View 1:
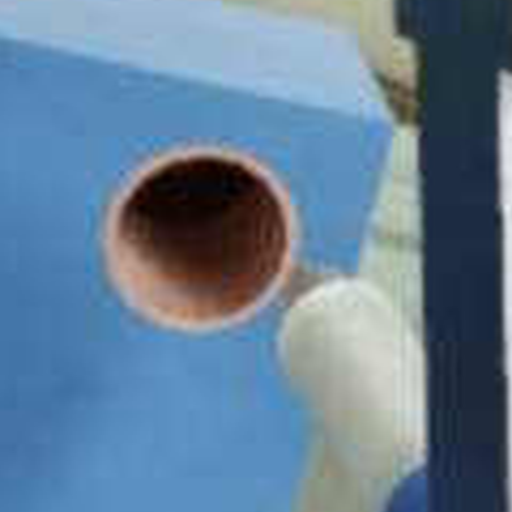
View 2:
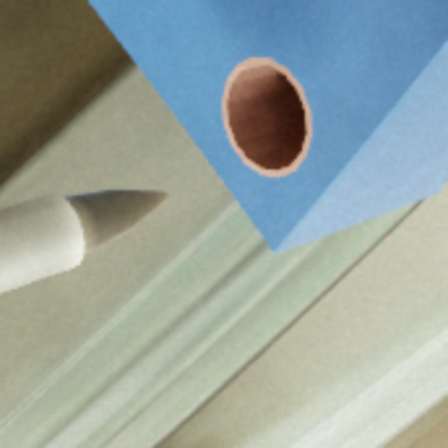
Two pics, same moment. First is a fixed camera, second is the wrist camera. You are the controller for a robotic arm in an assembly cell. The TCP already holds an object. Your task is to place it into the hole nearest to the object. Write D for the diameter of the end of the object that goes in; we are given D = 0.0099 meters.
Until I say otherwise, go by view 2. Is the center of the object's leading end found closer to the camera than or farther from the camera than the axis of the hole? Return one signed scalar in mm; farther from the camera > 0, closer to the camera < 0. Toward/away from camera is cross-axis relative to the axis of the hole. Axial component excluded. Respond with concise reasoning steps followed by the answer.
View 2: leading end at [166, 195], hole at [265, 117]
View 1: leading end at [296, 267], hole at [202, 238]
Let g be the gap along the axis, d the offset away from view 2's camera, and s the offset downward in view 2
s ≈ 6.5 mm
In view 2 it looks 15.8 mm out along the axis: 0.69 g + 0.72 d - 0.02 s = 15.8
In view 1 it looks 7.1 mm across the axis (right is positive): 0.59 d + 0.81 s = 7.1
Solving: g = 19.8 mm, d = 3.1 mm
=> 3.1

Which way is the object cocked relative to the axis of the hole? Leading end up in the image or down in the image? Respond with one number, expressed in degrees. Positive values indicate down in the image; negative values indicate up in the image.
-1

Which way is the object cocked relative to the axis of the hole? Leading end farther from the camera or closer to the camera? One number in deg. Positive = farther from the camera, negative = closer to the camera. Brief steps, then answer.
Leading end at [166, 195]
20 mm back along its center line: [42, 236]
If it were straight, that would be at [52, 230]
The difference has a component of 12.1 px farther from the camera
At about 4.62 px/mm, that's 12.1 / 4.62 = 2.6 mm
Its rear end leans asin(2.6 / 20) = 7° that way, so its leading end points closer to the camera
=> -7
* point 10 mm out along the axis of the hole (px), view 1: [209, 269]
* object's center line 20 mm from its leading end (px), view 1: [349, 353]
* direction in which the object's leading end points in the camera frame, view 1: [-0.34, -0.26, 0.90]
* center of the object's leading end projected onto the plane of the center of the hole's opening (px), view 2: [263, 165]
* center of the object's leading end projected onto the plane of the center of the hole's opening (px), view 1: [277, 207]

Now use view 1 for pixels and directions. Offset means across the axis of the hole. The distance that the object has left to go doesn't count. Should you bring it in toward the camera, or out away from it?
Out away from it

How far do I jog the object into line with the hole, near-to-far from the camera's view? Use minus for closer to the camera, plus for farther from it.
+0.9 mm

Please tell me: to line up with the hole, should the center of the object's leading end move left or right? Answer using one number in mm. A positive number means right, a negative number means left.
-7.1

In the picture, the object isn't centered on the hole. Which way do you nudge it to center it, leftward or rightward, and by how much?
Leftward, 7.1 mm

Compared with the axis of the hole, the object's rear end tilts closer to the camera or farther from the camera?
farther

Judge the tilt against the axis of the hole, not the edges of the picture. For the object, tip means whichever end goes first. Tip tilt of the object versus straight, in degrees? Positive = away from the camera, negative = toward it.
-6°
